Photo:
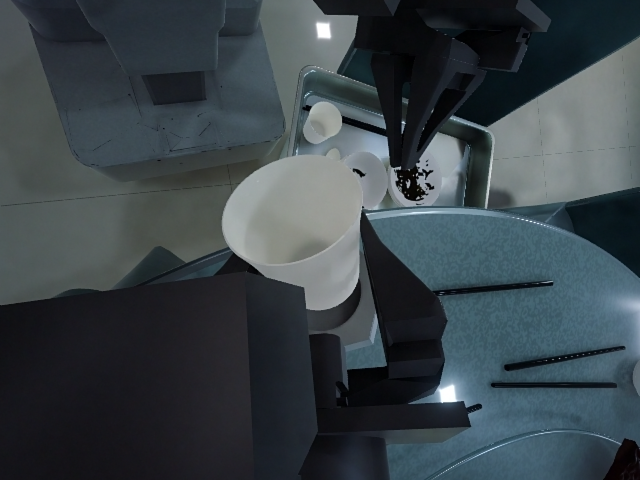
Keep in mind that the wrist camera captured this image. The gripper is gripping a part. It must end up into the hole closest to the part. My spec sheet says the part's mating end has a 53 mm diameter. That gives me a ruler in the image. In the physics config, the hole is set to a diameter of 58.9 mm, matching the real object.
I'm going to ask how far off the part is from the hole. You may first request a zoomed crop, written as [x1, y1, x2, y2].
[210, 150, 450, 390]
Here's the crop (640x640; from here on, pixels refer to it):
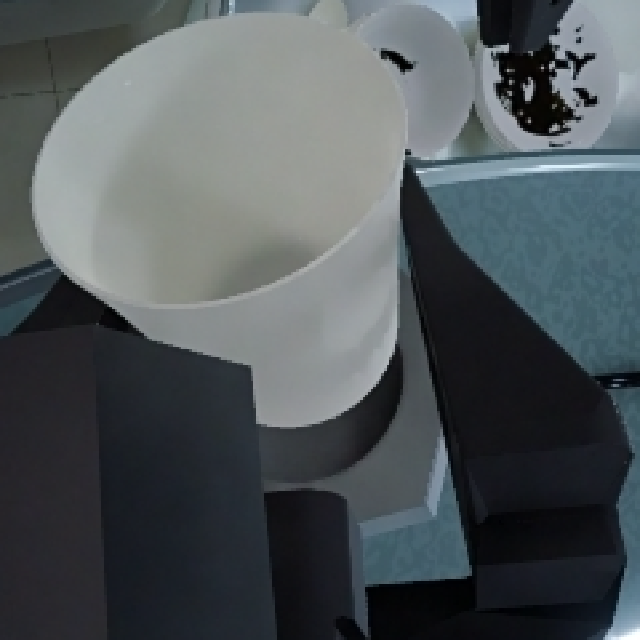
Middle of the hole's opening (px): (297, 373)
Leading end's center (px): (296, 334)
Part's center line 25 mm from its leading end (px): (273, 281)
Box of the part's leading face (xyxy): [201, 251, 395, 429]
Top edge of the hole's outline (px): (297, 275)
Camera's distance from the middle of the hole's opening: 22.2 cm
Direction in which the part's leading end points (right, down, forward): [0.21, 0.57, 0.80]
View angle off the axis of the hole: 19°
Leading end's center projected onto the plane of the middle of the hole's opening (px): (317, 364)
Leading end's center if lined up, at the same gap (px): (273, 344)
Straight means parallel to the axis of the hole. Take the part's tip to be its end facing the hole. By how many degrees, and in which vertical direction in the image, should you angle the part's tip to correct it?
10° up
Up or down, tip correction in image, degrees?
Up 10°
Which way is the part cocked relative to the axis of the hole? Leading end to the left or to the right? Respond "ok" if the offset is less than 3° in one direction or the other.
ok
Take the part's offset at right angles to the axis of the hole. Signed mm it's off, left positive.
-5.8 mm
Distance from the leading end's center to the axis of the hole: 6.2 mm
